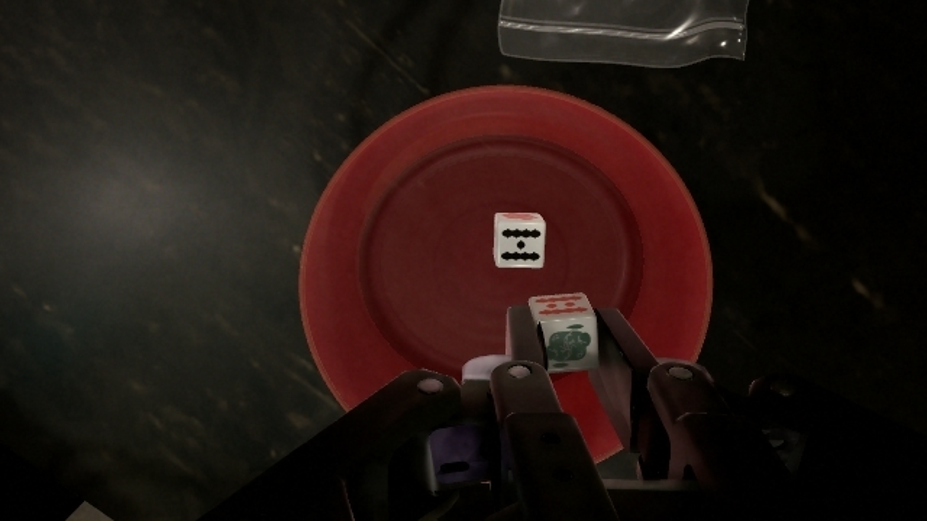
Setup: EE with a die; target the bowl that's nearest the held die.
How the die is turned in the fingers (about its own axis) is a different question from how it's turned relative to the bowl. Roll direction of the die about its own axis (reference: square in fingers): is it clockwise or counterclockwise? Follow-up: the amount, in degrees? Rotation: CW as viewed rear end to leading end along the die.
8° counterclockwise
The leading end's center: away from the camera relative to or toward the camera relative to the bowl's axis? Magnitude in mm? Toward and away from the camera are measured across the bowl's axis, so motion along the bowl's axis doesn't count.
8.4 mm away
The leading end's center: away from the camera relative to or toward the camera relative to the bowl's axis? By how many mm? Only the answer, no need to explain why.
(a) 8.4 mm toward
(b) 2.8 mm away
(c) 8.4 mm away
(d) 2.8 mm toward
c
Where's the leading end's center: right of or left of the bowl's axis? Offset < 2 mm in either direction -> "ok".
Right
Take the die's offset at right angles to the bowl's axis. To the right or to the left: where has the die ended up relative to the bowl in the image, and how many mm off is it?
To the right, 13.3 mm
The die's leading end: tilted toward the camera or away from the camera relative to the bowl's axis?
Toward
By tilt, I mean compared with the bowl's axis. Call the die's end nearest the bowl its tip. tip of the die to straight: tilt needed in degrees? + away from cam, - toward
+5°
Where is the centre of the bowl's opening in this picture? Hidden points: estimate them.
(503, 300)
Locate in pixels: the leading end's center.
(558, 319)
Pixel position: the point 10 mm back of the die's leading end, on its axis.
(563, 335)
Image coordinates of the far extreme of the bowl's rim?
(557, 473)
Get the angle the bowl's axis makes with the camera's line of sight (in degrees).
17
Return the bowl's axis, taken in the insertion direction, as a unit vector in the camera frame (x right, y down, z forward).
[0.01, -0.23, 0.97]
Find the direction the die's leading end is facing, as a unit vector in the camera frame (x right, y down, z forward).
[-0.01, -0.32, 0.95]
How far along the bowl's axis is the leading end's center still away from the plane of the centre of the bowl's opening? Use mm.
4.5 mm
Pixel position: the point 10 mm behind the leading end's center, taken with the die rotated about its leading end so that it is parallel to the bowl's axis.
(563, 332)
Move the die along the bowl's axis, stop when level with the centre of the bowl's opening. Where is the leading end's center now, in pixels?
(556, 314)
